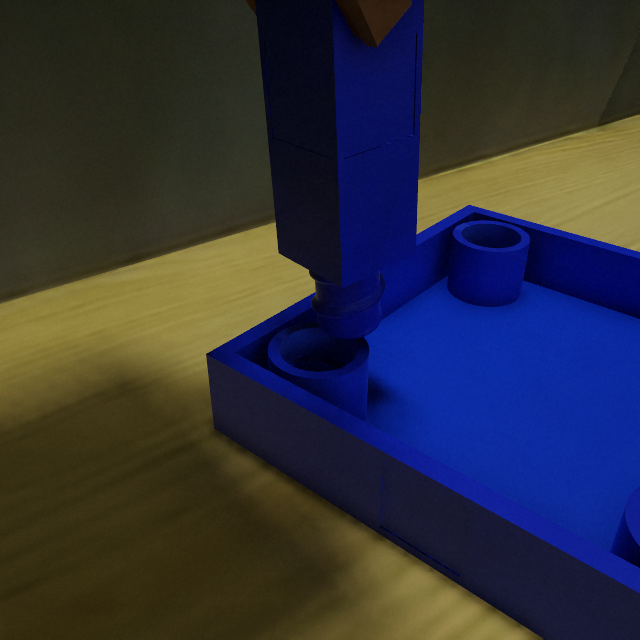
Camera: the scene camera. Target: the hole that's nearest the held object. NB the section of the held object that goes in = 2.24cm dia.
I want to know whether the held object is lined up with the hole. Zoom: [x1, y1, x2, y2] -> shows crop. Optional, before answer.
[200, 70, 580, 450]
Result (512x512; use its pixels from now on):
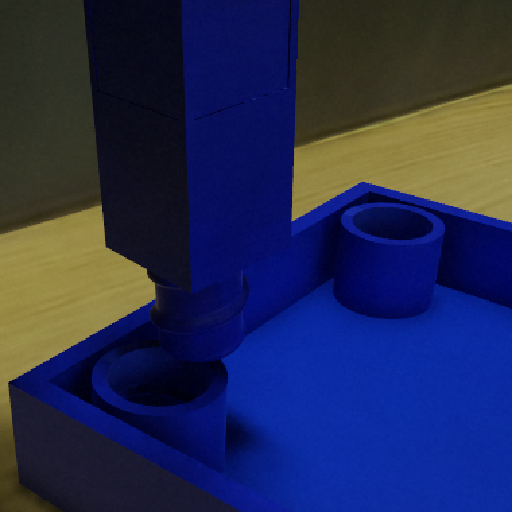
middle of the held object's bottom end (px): [201, 339]
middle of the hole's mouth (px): [159, 375]
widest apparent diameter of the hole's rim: 106 px
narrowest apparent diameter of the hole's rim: 59 px
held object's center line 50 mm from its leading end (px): [195, 140]
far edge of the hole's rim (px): [161, 346]
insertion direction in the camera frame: [0.00, 0.85, 0.52]
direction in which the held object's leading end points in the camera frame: [0.05, 0.84, 0.55]
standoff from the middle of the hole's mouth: 2.9 mm
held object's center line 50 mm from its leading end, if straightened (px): [206, 137]
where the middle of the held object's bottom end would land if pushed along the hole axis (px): [200, 350]
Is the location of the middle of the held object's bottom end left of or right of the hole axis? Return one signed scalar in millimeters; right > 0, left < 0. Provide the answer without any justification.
9.6
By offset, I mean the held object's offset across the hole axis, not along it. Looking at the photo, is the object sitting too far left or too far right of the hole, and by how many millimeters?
Too far right, 9.6 mm
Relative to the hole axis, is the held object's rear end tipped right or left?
left
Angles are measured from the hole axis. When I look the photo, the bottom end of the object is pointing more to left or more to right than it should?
right
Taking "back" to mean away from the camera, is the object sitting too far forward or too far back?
too far back
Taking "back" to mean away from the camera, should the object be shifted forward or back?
forward
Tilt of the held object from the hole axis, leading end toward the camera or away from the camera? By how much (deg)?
away, 2 degrees
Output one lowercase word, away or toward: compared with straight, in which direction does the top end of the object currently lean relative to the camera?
toward
